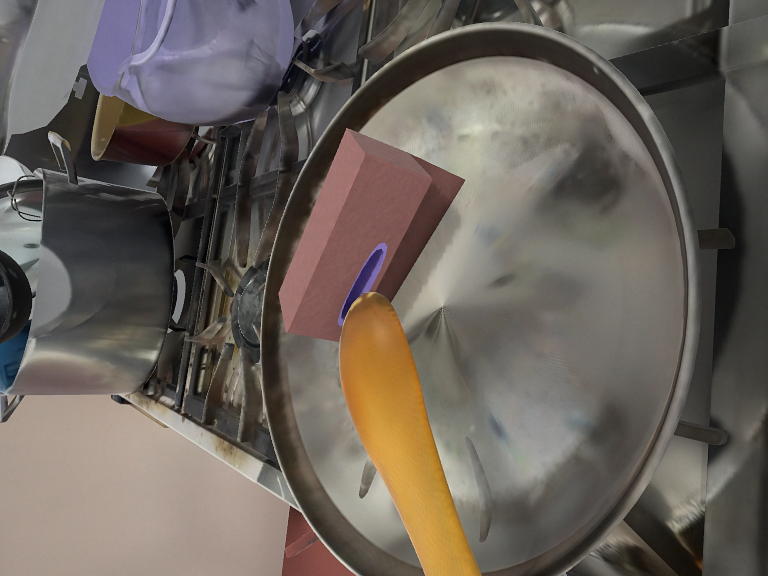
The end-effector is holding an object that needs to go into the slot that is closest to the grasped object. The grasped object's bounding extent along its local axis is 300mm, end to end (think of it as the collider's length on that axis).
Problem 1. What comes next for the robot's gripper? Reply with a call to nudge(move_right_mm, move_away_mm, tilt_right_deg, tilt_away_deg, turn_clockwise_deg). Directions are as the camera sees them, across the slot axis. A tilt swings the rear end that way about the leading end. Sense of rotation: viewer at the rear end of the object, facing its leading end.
nudge(8.7, 4.3, 0, -1, 0)

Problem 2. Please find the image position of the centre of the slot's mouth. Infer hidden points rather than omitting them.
(362, 286)

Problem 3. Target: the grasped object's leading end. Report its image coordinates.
(351, 310)

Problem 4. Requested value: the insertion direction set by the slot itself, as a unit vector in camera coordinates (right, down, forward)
[-0.28, -0.55, 0.79]

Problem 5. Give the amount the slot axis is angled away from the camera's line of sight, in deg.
36.8

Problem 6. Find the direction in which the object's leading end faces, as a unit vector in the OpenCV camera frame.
[-0.28, -0.56, 0.78]

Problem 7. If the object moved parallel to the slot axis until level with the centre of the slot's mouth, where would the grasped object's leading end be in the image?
(341, 286)

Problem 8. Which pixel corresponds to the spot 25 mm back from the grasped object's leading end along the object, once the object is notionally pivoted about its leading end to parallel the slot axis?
(365, 348)
